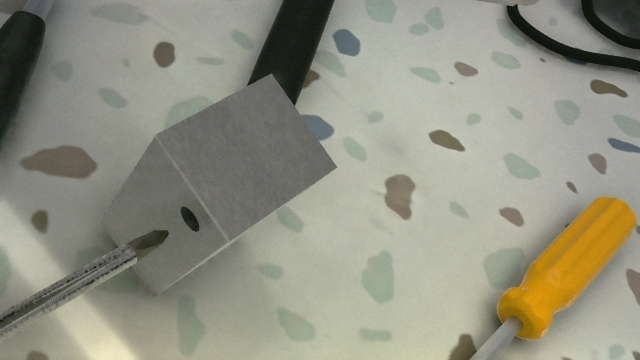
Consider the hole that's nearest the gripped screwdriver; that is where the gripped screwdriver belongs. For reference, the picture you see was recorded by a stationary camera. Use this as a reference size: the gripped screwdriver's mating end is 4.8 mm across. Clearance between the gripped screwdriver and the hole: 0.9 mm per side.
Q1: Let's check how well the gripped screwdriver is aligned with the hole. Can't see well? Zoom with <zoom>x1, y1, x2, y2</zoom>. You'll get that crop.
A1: <zoom>70, 170, 250, 350</zoom>
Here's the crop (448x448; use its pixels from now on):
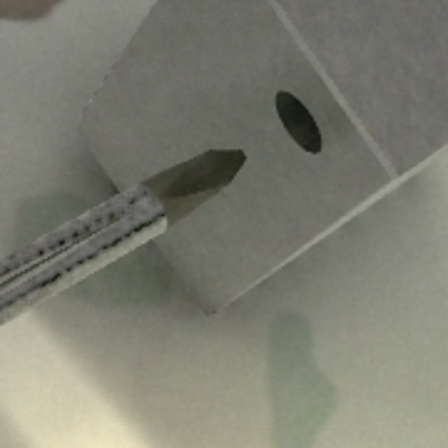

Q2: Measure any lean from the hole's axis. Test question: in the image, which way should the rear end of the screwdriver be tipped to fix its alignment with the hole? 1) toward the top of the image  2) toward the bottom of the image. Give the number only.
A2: 2

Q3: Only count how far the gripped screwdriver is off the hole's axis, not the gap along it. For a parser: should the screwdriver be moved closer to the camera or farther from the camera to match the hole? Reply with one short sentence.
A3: It should be moved closer to the camera.

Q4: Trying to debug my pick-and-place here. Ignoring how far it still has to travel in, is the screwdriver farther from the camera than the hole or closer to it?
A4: Farther

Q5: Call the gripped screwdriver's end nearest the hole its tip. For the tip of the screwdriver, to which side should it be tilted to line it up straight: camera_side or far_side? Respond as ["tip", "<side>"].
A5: ["tip", "camera_side"]
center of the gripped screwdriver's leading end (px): (242, 155)
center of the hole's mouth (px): (298, 122)
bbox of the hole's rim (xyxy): [275, 90, 322, 154]
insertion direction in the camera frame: [0.68, -0.47, 0.56]
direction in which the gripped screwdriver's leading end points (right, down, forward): [0.62, -0.39, 0.68]
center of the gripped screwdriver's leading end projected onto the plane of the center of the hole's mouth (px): (271, 136)
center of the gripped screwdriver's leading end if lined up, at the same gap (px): (268, 141)
